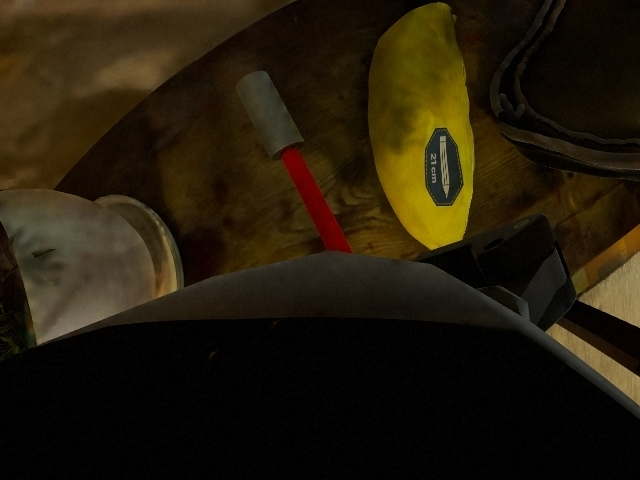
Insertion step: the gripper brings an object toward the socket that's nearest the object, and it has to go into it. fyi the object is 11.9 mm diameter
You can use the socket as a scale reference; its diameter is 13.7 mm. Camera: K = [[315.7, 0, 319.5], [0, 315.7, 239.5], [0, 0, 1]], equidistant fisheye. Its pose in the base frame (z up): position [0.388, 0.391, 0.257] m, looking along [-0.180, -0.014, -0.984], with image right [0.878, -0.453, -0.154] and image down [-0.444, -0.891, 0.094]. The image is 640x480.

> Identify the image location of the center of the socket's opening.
(288, 151)
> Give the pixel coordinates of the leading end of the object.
(289, 152)
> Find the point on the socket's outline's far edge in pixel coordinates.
(289, 153)
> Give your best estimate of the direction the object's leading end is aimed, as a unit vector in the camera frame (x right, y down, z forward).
[-0.42, -0.84, 0.34]
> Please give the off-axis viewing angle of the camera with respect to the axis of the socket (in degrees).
74°
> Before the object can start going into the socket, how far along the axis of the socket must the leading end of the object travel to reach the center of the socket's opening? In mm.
2.4 mm
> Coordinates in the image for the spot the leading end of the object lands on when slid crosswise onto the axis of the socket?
(289, 154)
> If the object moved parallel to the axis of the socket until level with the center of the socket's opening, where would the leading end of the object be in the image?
(287, 149)
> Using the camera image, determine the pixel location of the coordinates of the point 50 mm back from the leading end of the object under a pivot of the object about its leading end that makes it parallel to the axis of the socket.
(324, 221)
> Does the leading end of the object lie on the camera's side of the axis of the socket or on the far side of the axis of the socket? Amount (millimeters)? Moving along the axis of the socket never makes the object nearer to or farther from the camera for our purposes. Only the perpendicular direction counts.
Can't tell exactly from this view: somewhere between 9.0 mm to the camera's side and 1.0 mm to the far side. A closer look or another angle would help.
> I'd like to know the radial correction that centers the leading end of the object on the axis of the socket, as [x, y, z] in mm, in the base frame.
[-0.8, 0.0, -4.5]
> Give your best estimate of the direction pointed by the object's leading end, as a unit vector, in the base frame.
[-0.05, 0.93, -0.35]
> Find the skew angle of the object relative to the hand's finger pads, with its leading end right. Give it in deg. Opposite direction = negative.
0
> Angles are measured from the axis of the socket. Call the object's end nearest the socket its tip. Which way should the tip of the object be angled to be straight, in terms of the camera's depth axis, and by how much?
Toward the camera, 21°
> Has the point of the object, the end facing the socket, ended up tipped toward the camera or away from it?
Away from it
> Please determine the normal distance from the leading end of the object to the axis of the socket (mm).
4.6 mm
